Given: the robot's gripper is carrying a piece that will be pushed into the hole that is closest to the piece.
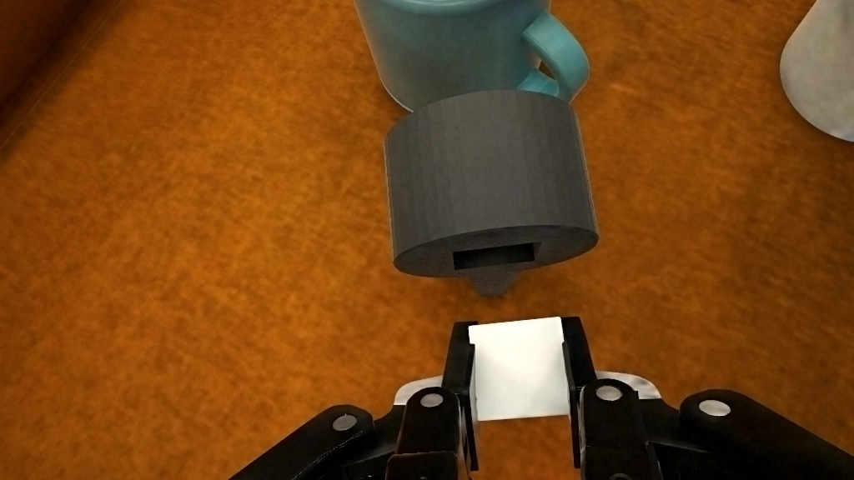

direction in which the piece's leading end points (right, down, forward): [-0.08, -0.96, 0.26]
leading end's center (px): [515, 325]
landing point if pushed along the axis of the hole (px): [506, 257]

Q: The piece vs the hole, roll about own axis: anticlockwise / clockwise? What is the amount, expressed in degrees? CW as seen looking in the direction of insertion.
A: anticlockwise, 5.3 degrees
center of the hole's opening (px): [494, 257]

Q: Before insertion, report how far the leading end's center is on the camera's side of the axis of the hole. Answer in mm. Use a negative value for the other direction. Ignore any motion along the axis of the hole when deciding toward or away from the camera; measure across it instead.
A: -3

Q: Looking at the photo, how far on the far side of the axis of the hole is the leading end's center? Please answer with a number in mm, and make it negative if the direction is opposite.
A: 3
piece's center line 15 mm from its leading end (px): [522, 379]
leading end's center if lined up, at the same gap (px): [503, 325]

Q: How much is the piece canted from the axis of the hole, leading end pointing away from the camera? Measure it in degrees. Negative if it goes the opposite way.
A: 0.6

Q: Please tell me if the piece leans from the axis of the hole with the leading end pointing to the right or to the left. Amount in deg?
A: right, 0.7 degrees

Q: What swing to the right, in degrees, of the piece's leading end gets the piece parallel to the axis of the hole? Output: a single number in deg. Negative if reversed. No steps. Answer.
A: -0.7
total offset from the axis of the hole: 4 mm
